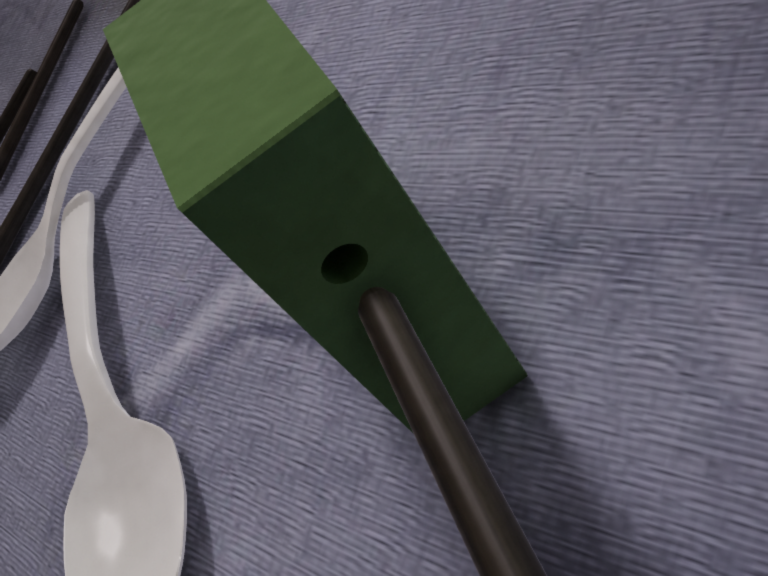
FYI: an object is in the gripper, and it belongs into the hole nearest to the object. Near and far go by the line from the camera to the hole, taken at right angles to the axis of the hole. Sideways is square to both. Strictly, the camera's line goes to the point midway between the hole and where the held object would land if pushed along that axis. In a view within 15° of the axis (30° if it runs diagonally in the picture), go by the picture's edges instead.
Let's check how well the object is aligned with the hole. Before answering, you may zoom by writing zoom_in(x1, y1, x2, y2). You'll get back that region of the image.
zoom_in(180, 40, 600, 460)
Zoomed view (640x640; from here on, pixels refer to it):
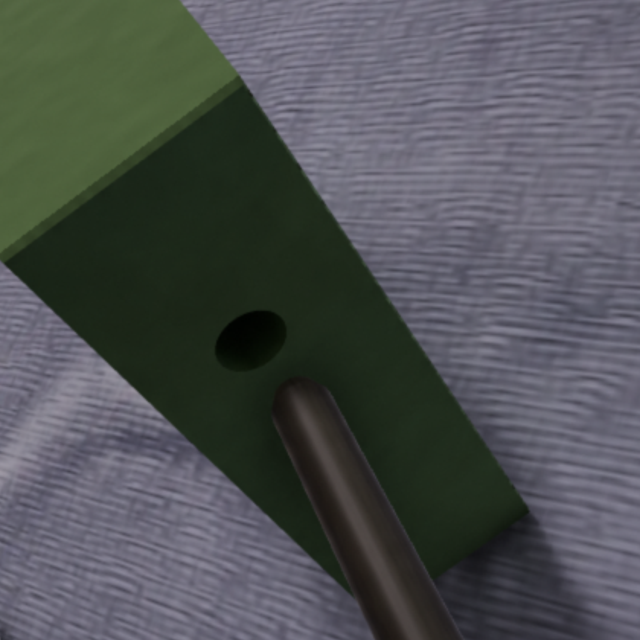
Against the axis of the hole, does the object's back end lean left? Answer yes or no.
yes
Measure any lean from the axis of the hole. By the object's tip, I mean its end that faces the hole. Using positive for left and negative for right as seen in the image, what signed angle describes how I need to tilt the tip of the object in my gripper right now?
4°
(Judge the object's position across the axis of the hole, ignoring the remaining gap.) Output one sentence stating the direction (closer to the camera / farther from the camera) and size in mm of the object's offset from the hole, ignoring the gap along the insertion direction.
The object is 2 mm closer to the camera.
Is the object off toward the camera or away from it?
toward
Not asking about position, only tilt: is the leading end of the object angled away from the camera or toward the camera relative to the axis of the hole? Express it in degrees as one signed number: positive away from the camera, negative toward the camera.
2
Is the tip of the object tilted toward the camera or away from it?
away
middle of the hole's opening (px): [251, 341]
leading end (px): [294, 392]
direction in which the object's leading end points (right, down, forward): [-0.34, -0.64, 0.69]
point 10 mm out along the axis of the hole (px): [303, 425]
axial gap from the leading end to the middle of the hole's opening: 9 mm
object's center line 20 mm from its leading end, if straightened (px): [427, 604]
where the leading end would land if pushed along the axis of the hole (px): [247, 316]
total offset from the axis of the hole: 3 mm
